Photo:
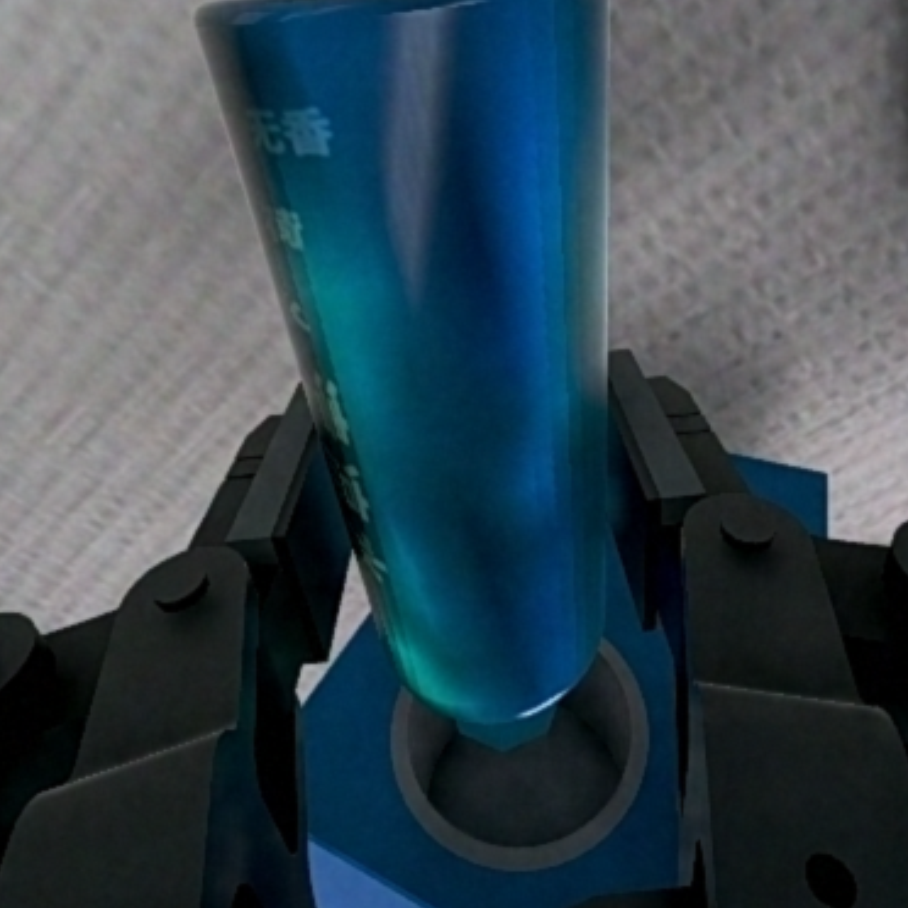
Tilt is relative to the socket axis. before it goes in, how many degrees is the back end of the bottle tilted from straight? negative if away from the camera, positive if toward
+2.4°

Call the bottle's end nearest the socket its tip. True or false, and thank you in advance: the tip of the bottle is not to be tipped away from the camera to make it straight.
True

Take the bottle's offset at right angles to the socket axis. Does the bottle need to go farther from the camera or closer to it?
Closer to the camera, by 4.3 mm.

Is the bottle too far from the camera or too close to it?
Too far from the camera, by 4.3 mm.

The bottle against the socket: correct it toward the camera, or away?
toward the camera

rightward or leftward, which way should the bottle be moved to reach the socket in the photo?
rightward

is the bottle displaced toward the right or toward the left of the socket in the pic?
toward the left

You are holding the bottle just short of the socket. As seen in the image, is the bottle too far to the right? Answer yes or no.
No
